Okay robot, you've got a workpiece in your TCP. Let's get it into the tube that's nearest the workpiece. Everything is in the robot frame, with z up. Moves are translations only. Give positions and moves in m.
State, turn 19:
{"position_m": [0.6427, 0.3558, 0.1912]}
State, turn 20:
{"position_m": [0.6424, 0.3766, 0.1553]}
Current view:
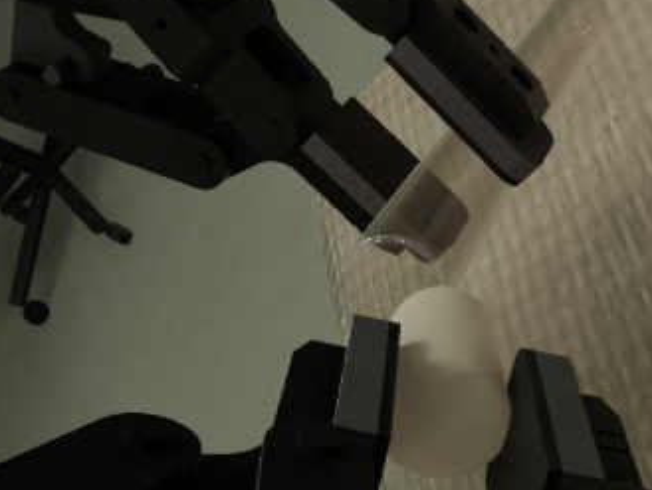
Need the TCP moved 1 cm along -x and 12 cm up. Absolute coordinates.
[0.6324, 0.3766, 0.2753]

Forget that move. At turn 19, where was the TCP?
[0.6427, 0.3558, 0.1912]
